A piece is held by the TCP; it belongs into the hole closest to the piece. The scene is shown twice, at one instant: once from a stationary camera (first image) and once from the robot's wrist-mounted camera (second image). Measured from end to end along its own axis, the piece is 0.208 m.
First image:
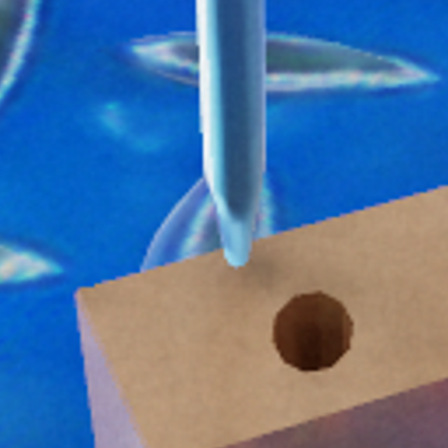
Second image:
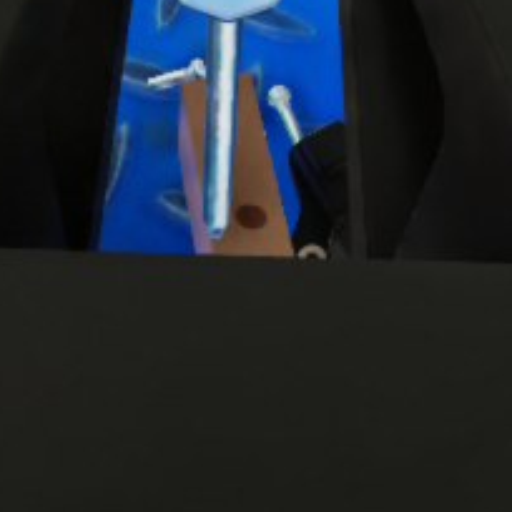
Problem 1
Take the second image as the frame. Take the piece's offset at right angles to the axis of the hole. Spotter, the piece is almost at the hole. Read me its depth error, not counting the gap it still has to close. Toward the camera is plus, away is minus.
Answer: +4.9 mm
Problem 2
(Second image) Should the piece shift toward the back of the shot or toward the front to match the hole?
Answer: Toward the back
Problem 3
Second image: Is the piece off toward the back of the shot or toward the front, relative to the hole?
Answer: Toward the front
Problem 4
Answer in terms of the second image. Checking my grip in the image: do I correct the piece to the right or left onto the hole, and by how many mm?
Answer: Right, 7.4 mm
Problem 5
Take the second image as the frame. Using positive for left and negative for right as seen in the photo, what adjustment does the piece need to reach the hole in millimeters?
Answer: -7.4 mm
